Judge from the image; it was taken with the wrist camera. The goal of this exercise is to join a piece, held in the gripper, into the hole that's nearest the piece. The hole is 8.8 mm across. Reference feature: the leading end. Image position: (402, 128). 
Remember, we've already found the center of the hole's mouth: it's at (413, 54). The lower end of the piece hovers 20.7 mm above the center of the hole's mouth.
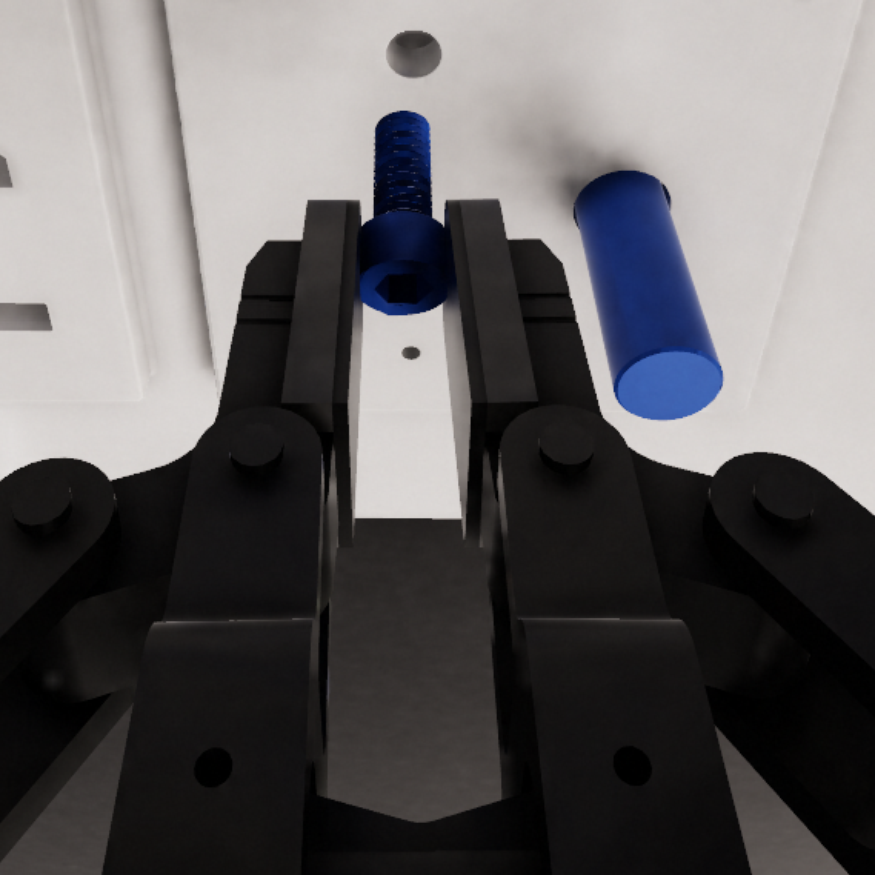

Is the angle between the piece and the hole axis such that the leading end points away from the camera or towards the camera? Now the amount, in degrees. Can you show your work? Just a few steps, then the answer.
If it were straight, the piece would be seen about 35° from end-on
It's seen about 47° from end-on
Its back end leans 47 - 35 = 12° away from the camera, so its leading end points towards the camera
Answer: towards, 12°
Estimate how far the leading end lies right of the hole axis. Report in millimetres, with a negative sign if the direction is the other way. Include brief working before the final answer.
Leading end at (402, 128), hole at (413, 54)
Gap along the axis ≈ 20.7 mm
Pushed straight in, it lands at (402, 55)
Its miss has a component of 11.5 px left
Scale that way ≈ 6.16 px/mm
Offset = 11.5 / 6.16 = 1.9 mm
Answer: -1.9
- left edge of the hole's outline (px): (386, 55)
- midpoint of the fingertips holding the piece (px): (403, 290)
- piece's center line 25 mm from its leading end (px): (403, 268)
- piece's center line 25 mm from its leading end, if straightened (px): (402, 242)
